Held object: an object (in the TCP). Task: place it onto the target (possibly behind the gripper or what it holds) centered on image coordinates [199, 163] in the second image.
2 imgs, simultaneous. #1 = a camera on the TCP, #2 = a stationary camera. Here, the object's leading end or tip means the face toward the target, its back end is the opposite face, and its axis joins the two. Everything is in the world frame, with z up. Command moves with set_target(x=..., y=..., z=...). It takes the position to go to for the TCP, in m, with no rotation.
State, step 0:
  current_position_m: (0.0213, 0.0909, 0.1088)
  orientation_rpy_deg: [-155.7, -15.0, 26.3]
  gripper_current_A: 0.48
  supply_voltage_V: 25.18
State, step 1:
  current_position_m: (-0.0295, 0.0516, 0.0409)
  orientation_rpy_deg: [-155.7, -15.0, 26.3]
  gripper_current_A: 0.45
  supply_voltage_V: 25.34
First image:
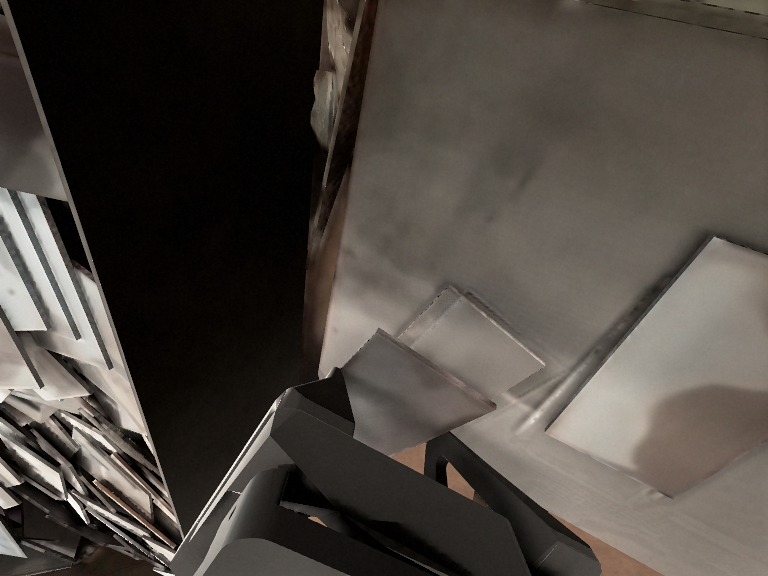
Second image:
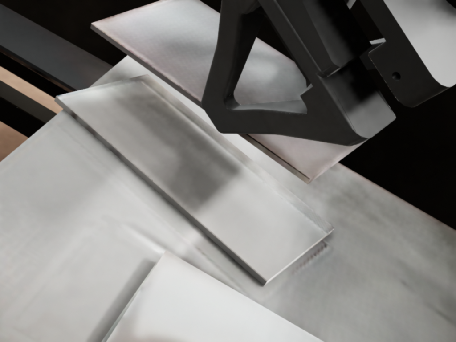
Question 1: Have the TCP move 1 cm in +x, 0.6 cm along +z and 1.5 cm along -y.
set_target(x=-0.0195, y=0.0366, z=0.0469)

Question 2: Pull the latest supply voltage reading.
25.34 V

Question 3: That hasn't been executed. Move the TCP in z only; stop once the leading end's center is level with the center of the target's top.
set_target(x=-0.0295, y=0.0516, z=0.0068)

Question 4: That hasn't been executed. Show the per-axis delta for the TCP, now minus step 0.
(-0.0508, -0.0393, -0.0679)
